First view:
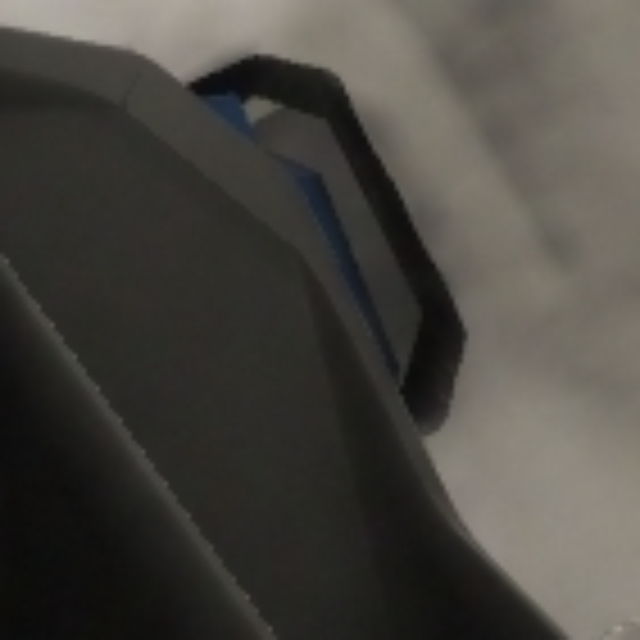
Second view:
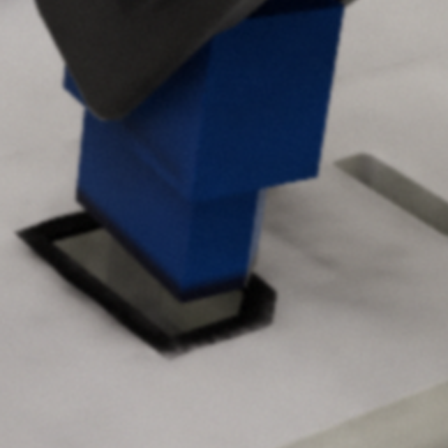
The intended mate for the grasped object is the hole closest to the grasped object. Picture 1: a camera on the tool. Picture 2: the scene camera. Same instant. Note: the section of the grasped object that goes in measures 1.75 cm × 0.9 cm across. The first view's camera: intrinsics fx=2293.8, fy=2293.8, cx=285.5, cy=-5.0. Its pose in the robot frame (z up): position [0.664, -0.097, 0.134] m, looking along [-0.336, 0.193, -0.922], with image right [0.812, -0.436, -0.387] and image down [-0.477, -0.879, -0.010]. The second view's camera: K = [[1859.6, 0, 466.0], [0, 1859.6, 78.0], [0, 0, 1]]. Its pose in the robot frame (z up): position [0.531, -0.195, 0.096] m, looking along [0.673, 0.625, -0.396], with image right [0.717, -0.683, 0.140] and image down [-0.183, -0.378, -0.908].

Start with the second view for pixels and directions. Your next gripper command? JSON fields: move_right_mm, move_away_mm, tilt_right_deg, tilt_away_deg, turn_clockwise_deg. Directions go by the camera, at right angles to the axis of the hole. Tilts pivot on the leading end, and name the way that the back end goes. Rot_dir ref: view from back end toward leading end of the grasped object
{"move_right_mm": -1.3, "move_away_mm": 1.8, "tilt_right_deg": -2, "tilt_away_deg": 1, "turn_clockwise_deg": -5}
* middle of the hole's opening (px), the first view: x=300, y=255
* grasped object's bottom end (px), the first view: x=288, y=301
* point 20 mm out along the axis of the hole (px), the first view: x=141, y=295
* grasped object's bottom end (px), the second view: x=173, y=239
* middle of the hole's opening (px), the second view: x=155, y=269
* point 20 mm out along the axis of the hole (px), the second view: x=174, y=53
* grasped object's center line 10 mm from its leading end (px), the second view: x=187, y=132
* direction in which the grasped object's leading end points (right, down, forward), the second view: [-0.17, 0.90, 0.40]
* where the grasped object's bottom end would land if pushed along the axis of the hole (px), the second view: x=170, y=282
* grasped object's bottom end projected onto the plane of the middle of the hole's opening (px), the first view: x=316, y=292
